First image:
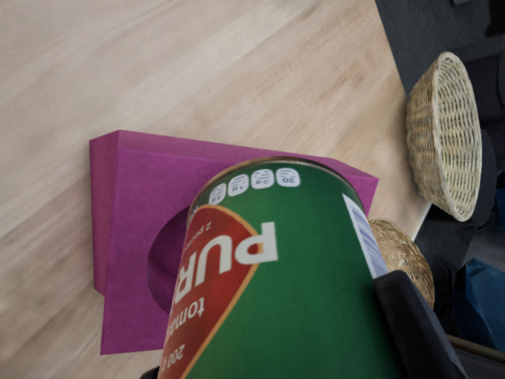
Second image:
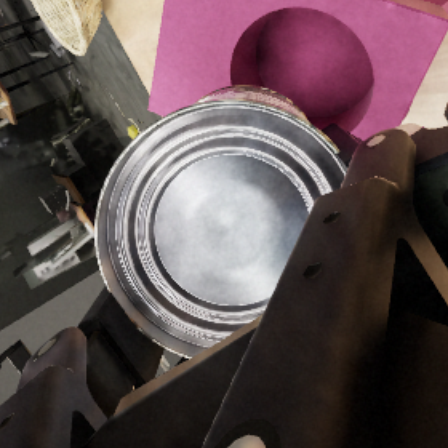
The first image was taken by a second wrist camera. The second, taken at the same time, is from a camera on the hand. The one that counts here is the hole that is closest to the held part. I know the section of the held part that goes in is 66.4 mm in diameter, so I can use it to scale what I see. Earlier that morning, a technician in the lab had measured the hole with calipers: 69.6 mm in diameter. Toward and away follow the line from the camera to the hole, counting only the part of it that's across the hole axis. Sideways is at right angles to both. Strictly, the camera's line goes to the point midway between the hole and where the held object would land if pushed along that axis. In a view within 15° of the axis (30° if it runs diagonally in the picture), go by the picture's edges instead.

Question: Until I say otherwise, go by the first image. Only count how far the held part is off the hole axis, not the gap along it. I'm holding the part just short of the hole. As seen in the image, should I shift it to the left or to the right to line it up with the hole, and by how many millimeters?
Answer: To the left, 26 mm
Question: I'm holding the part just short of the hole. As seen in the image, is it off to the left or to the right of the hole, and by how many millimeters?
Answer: To the right, 26 mm
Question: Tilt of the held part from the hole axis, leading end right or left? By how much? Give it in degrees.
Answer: Right, 24°
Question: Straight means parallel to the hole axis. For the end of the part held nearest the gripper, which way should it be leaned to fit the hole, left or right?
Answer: right
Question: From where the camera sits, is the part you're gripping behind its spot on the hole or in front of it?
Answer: In front
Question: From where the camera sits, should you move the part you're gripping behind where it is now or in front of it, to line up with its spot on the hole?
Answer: Behind
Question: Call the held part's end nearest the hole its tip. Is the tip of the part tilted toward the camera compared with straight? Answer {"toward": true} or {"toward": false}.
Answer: {"toward": true}
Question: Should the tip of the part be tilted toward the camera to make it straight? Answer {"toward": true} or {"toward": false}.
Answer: {"toward": false}
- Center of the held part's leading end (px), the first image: (275, 229)
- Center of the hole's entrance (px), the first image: (222, 263)
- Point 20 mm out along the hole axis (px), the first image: (234, 288)
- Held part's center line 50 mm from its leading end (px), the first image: (287, 363)
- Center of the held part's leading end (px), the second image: (244, 158)
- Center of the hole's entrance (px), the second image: (297, 81)
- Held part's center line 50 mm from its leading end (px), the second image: (237, 199)
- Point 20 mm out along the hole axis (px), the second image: (286, 96)
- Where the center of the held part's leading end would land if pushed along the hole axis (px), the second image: (265, 130)
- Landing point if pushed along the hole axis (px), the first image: (250, 202)
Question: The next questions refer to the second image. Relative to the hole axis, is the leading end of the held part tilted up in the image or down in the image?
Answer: Down
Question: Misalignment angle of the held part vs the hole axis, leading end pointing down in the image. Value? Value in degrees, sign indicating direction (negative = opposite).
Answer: +17
